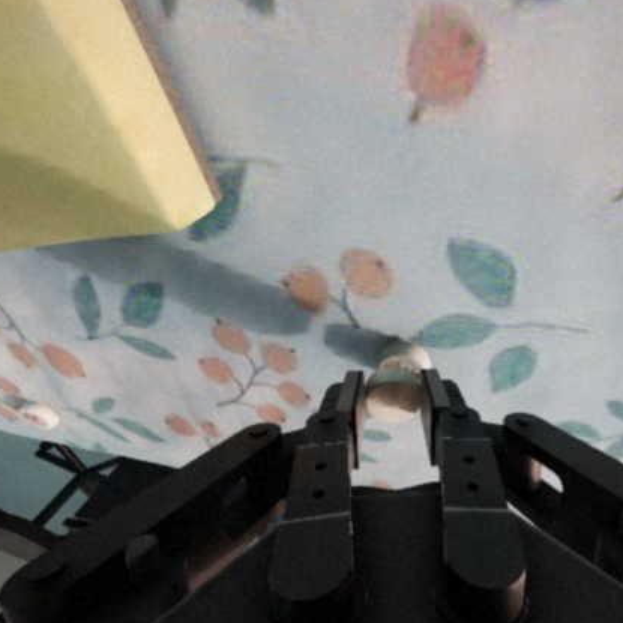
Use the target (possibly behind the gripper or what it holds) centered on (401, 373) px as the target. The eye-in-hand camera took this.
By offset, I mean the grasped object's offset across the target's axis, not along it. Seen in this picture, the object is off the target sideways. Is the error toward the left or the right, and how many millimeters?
Toward the left, 2.1 mm
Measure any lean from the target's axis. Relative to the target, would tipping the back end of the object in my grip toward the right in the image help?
No
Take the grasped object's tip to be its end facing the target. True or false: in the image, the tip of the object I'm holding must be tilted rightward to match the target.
True
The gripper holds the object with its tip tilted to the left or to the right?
The tip is tilted to the left.
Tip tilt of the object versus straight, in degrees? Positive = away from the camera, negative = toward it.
+11°
